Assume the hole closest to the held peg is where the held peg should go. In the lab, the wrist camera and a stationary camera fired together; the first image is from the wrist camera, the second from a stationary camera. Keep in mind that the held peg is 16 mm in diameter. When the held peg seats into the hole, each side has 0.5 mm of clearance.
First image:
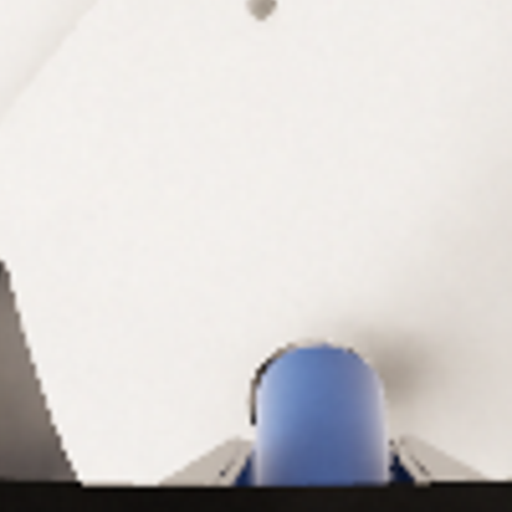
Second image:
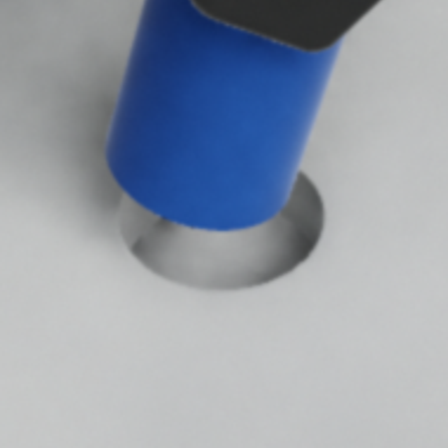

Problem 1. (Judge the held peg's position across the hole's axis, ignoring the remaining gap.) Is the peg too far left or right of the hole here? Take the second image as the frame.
left
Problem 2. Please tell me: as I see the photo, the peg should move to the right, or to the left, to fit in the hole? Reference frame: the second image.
To the right
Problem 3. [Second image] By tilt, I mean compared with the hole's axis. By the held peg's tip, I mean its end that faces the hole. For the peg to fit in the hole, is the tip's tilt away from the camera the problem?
No
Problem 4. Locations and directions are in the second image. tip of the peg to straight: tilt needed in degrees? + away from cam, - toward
+2.1°
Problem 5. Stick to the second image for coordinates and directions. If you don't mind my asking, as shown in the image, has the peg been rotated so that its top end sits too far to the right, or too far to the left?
Its top end sits 15.0° too far to the right.
